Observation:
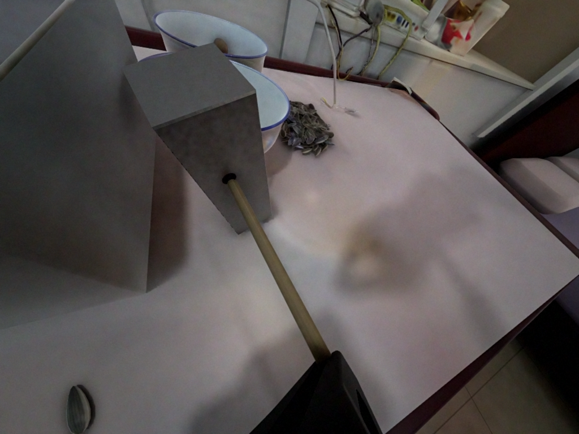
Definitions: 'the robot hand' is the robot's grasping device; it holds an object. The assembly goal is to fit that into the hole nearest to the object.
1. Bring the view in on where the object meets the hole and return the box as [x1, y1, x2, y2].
[210, 150, 310, 250]
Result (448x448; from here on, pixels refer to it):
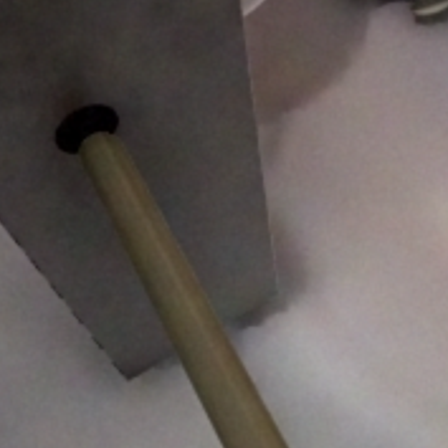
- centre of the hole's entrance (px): (87, 129)
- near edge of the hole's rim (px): (76, 112)

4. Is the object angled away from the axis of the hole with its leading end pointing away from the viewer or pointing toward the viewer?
toward

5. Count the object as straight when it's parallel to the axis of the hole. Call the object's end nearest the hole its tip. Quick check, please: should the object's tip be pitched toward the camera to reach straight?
No

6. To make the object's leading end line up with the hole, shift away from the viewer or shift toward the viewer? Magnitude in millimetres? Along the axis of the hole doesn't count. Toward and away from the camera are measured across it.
toward, 0.7 mm
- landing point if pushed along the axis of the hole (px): (89, 132)
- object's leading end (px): (95, 141)
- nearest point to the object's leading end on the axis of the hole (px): (93, 139)
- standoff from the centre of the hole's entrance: 1.6 mm
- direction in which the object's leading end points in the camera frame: [-0.49, -0.83, 0.26]
